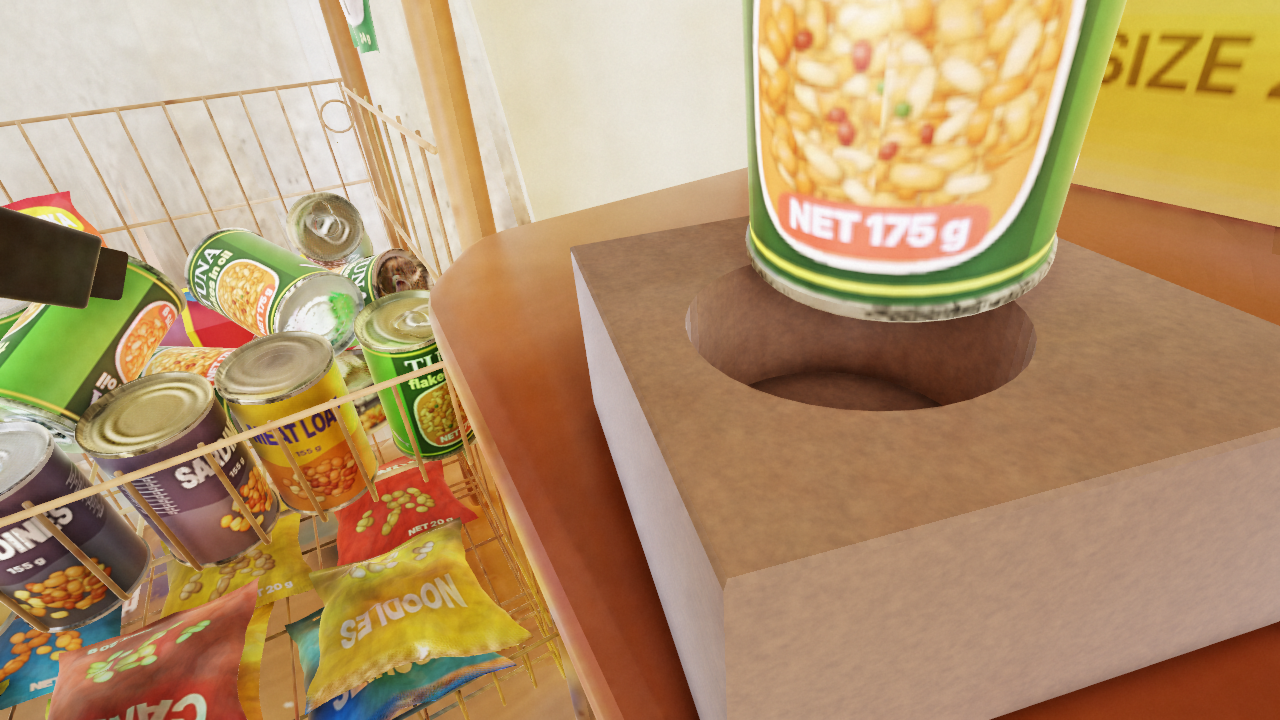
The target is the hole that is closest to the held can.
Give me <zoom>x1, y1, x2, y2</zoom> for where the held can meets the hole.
<zoom>460, 0, 1140, 680</zoom>
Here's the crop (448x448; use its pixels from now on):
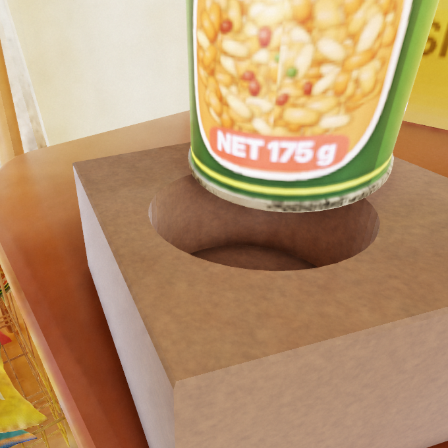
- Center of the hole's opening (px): (255, 207)
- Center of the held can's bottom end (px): (282, 157)
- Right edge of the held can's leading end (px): (390, 161)
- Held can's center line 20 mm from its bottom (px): (290, 89)
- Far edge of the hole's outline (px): (262, 166)
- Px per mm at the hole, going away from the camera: 1.8
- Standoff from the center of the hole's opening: 4.6 mm
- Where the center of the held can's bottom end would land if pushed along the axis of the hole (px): (280, 172)
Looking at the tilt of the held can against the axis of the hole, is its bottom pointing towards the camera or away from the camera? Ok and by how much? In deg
9 degrees away
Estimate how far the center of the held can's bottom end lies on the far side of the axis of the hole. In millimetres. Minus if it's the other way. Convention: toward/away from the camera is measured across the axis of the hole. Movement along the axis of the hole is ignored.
23.0
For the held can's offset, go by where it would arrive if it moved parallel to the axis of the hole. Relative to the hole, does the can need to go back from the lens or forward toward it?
Forward toward the lens, 23.0 mm.
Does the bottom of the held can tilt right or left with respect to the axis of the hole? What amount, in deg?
0 degrees
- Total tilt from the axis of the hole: 9 degrees
